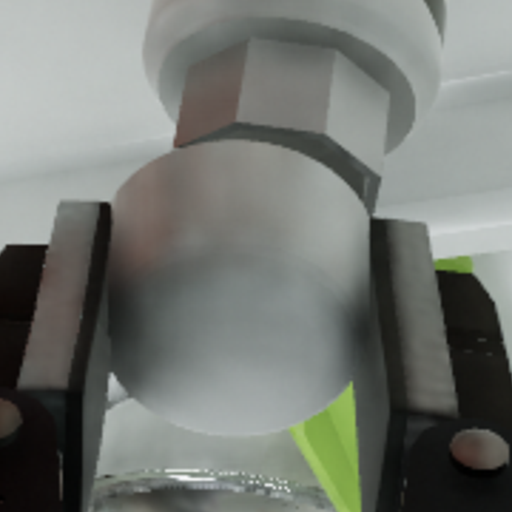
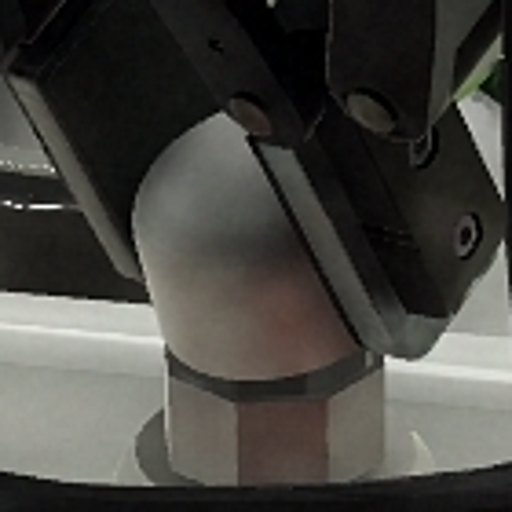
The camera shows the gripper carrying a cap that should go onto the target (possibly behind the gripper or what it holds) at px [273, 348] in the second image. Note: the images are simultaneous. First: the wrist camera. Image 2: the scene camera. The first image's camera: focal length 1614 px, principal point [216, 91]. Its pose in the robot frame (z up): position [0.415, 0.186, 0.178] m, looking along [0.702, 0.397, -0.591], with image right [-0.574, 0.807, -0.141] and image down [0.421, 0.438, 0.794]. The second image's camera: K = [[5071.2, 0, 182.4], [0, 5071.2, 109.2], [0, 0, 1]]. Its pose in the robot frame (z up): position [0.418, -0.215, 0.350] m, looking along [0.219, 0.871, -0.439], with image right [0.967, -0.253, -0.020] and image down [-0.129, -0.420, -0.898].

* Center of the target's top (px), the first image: [273, 186]
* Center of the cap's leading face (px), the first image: [236, 252]
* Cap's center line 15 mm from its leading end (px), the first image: [232, 342]
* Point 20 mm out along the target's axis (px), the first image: [252, 335]
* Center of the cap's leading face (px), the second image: [294, 282]
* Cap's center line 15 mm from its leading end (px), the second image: [255, 182]
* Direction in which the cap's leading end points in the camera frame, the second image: [0.30, 0.76, 0.58]
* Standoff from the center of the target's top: 9.6 mm
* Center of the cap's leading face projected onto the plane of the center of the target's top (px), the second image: [294, 357]
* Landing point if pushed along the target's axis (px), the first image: [247, 183]
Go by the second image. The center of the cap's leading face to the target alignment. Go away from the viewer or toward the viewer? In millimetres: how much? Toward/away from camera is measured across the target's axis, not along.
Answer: Away, 2.0 mm
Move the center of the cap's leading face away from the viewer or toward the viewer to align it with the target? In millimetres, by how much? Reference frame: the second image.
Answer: Away, 2.0 mm
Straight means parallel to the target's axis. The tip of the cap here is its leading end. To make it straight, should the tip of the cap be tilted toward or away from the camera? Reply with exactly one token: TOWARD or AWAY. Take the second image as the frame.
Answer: TOWARD
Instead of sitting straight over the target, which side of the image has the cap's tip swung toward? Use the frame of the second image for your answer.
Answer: Right
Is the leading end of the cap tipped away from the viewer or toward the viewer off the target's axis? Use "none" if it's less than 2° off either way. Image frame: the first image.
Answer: Away
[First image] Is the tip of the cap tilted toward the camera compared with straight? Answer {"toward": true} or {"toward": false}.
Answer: {"toward": false}
